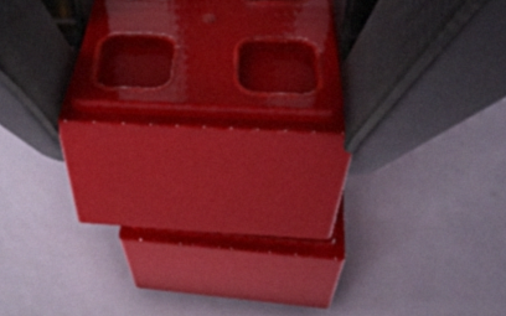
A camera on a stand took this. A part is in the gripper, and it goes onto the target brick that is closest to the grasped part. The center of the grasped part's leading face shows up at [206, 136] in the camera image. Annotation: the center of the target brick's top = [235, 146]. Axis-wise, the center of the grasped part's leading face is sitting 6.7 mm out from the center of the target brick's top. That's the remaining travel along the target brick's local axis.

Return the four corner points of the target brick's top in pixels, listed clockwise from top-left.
[154, 66], [333, 75], [337, 245], [125, 225]
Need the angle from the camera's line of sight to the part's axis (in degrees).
41°
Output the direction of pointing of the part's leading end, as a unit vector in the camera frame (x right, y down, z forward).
[0.06, 0.71, 0.70]
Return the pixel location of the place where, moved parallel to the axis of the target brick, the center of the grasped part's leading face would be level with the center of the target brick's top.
[208, 161]
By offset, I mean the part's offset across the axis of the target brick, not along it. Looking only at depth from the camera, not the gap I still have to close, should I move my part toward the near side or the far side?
Toward the far side.
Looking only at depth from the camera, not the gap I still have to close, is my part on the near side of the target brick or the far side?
It's on the near side.
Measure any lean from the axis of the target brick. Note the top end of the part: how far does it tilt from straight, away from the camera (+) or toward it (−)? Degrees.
8°
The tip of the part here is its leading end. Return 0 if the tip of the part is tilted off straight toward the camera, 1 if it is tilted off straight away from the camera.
0
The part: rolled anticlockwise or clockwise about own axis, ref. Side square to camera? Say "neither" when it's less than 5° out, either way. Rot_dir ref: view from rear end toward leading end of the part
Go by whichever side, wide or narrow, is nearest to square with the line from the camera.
neither
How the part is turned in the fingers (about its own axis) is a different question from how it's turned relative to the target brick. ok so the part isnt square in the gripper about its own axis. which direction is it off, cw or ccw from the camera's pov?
ccw
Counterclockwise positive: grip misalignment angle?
+2°
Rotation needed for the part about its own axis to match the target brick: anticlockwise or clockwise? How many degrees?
Clockwise, 3°
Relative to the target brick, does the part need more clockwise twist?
Yes.
